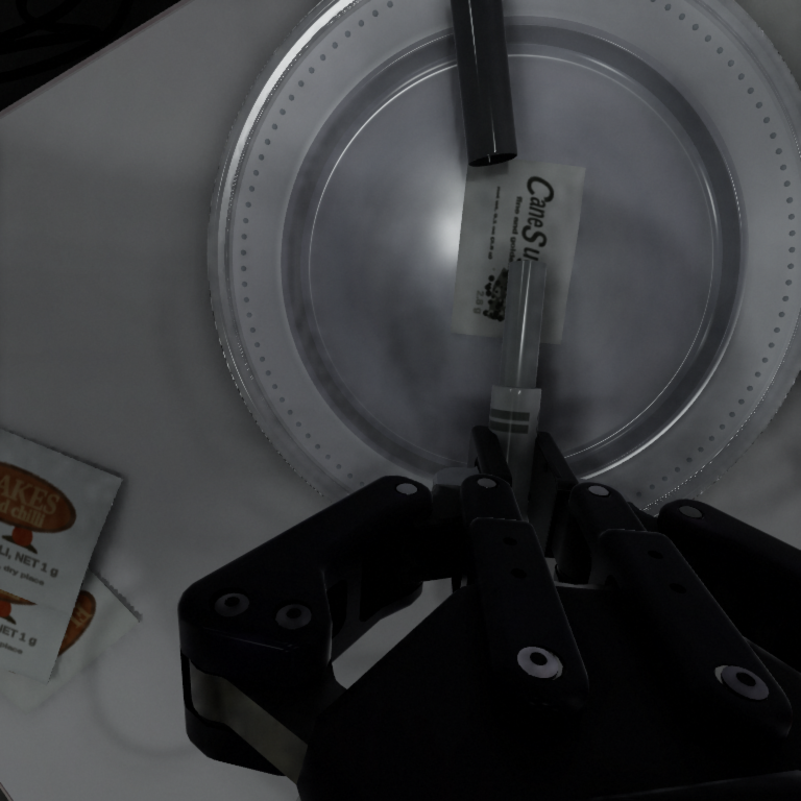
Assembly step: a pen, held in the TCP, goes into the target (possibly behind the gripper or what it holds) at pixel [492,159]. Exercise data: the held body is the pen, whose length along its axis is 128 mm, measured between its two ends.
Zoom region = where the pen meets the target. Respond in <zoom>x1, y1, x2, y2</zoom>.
<zoom>410, 70, 740, 400</zoom>
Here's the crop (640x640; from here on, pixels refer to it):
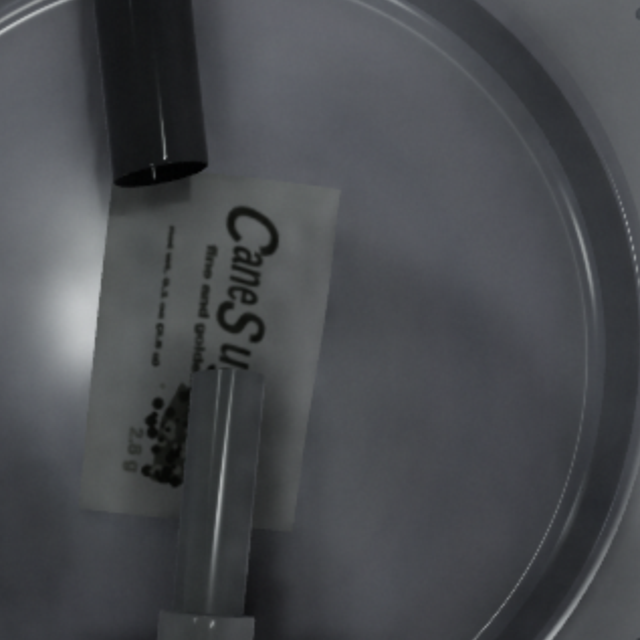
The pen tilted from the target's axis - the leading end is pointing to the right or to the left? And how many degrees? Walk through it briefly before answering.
Leading end at [228, 375]
30 mm back along its center line: [210, 574]
If it were straight, that would be at [247, 570]
The difference has a component of 37.5 px to the left
At about 6.63 px/mm, that's 37.5 / 6.63 = 5.7 mm
Its rear end leans asin(5.7 / 30) = 11° that way, so its leading end points to the right
Final answer: Right, 11 degrees
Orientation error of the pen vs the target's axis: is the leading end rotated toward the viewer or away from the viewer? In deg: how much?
Away, 9 degrees
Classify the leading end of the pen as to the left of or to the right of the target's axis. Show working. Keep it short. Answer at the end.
Leading end at [228, 375], target at [160, 174]
Gap along the axis ≈ 30.9 mm
Pushed straight in, it lands at [207, 158]
Its miss has a component of 48.8 px to the right
Scale that way ≈ 6.98 px/mm
Offset = 48.8 / 6.98 = 7.0 mm
Final answer: Right
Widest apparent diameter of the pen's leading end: 73 px
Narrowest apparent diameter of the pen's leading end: 12 px
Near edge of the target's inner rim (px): [158, 165]
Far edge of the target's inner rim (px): [162, 182]
